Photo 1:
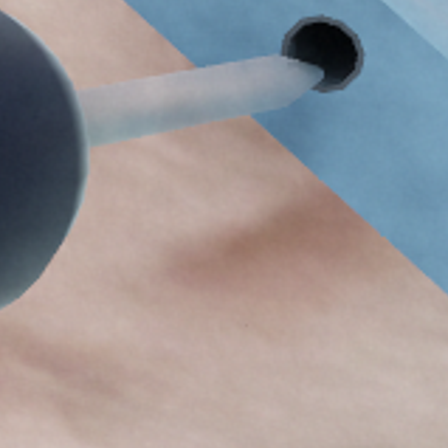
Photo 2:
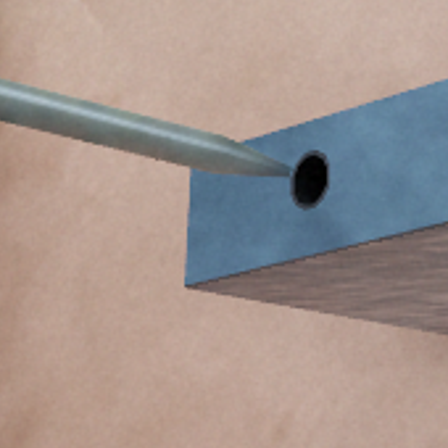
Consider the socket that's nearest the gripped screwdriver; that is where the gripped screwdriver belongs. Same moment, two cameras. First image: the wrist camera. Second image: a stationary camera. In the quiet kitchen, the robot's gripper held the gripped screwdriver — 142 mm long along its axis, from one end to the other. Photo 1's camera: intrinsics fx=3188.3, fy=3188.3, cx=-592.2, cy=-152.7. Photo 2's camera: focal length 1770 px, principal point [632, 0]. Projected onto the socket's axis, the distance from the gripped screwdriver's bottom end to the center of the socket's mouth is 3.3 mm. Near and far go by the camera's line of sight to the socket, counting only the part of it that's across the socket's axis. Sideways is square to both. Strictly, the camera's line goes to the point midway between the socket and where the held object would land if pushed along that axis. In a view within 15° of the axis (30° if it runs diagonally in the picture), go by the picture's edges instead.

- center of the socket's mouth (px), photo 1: [322, 54]
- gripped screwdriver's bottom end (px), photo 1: [316, 73]
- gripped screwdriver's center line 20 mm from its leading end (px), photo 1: [201, 98]
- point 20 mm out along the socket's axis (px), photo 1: [254, 165]
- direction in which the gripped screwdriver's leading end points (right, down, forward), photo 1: [0.63, -0.03, 0.78]
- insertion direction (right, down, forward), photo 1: [0.47, -0.34, 0.81]
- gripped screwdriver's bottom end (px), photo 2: [289, 171]
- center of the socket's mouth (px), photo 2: [310, 179]
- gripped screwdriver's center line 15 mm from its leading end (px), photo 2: [149, 139]
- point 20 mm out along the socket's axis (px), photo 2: [156, 140]
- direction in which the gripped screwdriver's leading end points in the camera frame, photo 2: [0.83, 0.27, 0.49]
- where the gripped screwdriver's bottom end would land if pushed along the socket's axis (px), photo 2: [312, 177]
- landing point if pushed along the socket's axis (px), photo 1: [327, 56]

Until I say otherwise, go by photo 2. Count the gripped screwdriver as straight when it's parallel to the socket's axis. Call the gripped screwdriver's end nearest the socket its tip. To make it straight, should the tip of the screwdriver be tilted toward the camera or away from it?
The tip should be tilted 20° away from the camera.

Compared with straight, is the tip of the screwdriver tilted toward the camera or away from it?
The tip is tilted 20° toward the camera.
